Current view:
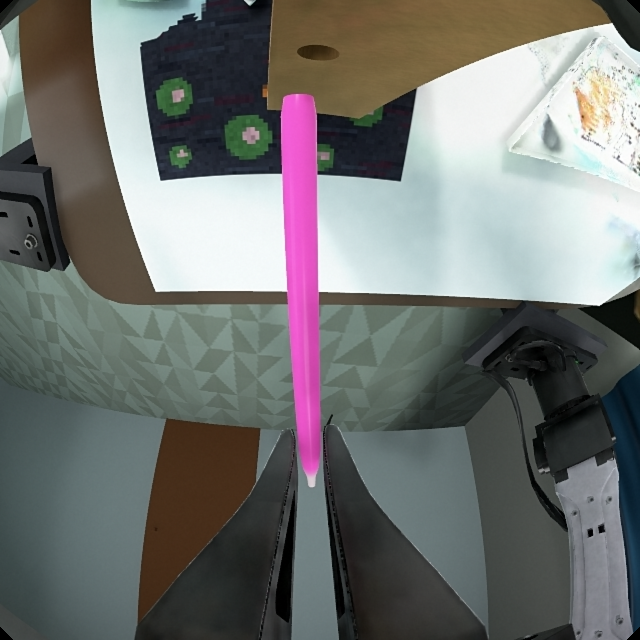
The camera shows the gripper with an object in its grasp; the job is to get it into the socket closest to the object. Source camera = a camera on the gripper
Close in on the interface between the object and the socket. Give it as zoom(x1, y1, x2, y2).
zoom(130, 0, 380, 250)
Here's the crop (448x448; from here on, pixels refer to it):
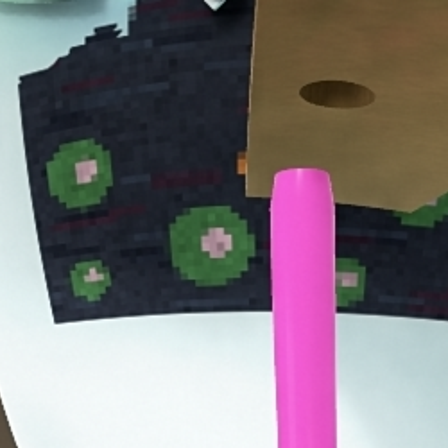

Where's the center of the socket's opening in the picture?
[337, 95]

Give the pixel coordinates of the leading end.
[301, 174]

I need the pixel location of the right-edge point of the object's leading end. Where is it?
[330, 174]

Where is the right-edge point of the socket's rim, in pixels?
[375, 99]

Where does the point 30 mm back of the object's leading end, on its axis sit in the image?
[306, 422]

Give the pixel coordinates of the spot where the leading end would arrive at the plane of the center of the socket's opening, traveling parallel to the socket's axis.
[309, 92]

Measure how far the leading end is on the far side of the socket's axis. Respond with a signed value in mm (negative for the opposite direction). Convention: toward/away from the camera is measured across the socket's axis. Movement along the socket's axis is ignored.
-0.2
